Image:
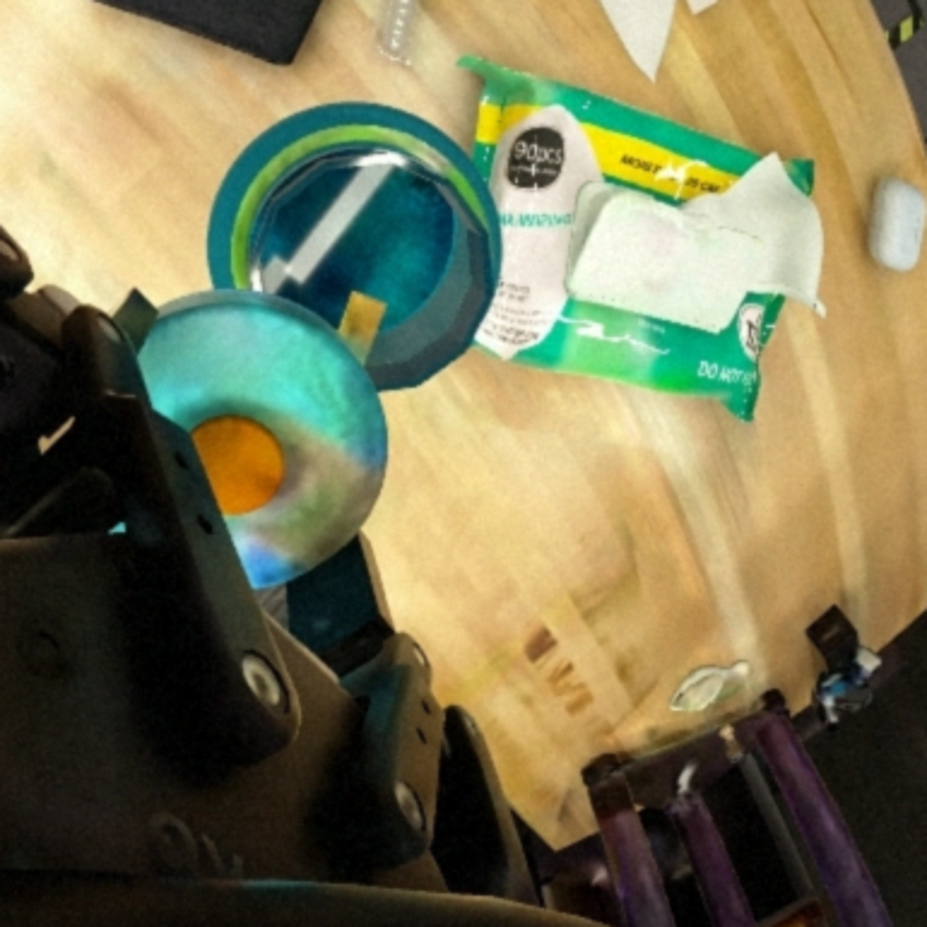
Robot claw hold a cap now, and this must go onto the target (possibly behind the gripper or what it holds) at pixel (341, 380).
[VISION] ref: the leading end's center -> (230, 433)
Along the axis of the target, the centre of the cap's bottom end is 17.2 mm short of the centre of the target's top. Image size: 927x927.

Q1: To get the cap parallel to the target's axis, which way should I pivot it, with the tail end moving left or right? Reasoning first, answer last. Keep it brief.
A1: Leading end at (230, 433)
20 mm back along its center line: (231, 470)
If it were straight, that would be at (223, 474)
The difference has a component of 8.2 px right
At about 4.79 px/mm, that's 8.2 / 4.79 = 1.7 mm
Its tail end leans asin(1.7 / 20) = 5° that way, so its leading end points left
Answer: left

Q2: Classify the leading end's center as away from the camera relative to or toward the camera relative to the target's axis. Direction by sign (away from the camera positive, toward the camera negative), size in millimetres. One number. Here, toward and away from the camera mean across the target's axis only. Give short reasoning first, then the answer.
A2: Leading end at (230, 433), target at (341, 380)
Gap along the axis ≈ 17.2 mm
Pushed straight on, it lands at (235, 404)
Its miss has a component of 22.1 px away from the camera
Scale that way ≈ 3.64 px/mm
Offset = 22.1 / 3.64 = 6.1 mm
Answer: 6.1

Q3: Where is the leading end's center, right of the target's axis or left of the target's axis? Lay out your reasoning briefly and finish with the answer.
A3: Leading end at (230, 433), target at (341, 380)
Gap along the axis ≈ 17.2 mm
Pushed straight on, it lands at (235, 404)
Its miss has a component of 106.8 px left
Scale that way ≈ 3.92 px/mm
Offset = 106.8 / 3.92 = 27.2 mm
Answer: left
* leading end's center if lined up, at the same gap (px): (347, 407)
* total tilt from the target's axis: 6 deg
